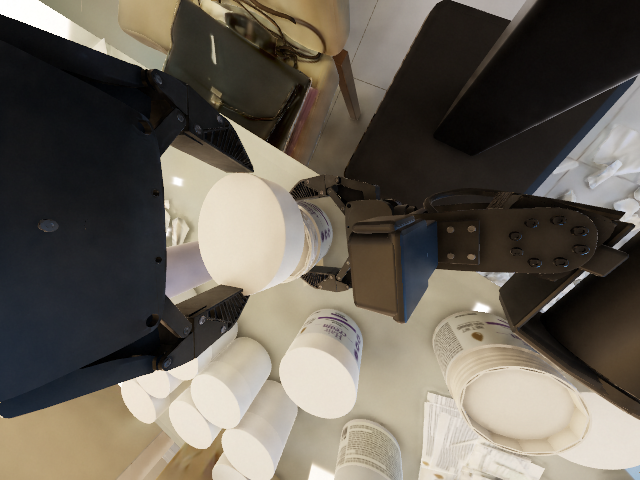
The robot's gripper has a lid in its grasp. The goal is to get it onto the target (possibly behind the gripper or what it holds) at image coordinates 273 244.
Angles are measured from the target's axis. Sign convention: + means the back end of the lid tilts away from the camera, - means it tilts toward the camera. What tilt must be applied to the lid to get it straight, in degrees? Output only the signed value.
-5

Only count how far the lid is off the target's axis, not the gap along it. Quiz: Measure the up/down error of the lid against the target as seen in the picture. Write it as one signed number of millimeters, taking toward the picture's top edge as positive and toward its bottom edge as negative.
+15 mm

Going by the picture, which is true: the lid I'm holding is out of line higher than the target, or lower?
higher

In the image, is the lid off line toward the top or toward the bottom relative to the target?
Toward the top

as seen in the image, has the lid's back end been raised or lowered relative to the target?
it's been raised.

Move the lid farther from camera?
Yes

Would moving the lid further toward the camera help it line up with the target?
No

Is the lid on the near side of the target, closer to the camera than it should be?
Yes
